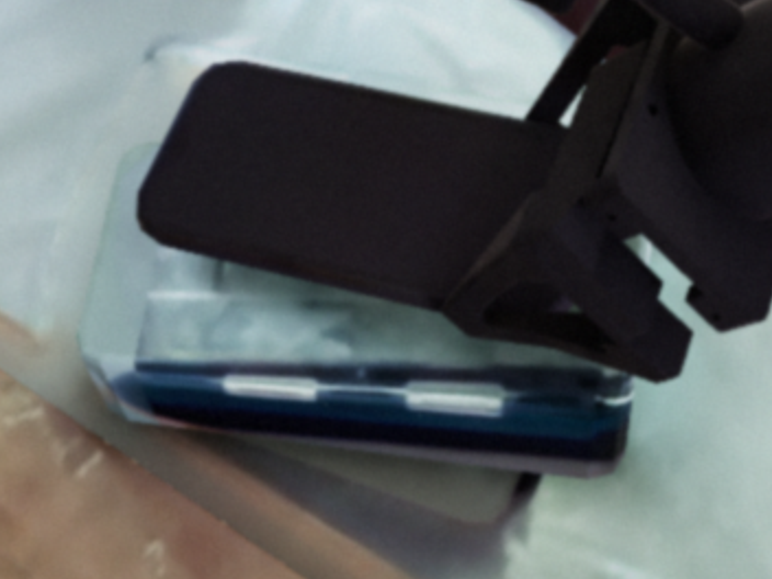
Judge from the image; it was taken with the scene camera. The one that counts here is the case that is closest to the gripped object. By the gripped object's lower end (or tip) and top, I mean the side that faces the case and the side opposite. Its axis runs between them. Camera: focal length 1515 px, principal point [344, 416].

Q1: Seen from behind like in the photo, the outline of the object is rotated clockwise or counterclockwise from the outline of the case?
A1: clockwise

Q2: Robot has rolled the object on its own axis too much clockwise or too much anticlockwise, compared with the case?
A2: clockwise

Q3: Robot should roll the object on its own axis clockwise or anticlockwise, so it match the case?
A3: anticlockwise

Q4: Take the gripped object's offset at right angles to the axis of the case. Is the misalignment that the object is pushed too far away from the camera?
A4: Yes

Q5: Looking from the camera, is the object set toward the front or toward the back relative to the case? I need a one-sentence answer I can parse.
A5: It is set toward the back.

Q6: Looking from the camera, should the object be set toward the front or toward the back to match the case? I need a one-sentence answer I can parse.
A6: It should be set toward the front.

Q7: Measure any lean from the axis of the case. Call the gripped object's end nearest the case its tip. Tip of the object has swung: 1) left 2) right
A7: 2

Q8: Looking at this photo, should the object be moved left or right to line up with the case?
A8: It should be moved left.

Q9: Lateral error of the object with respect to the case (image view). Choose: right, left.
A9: Right
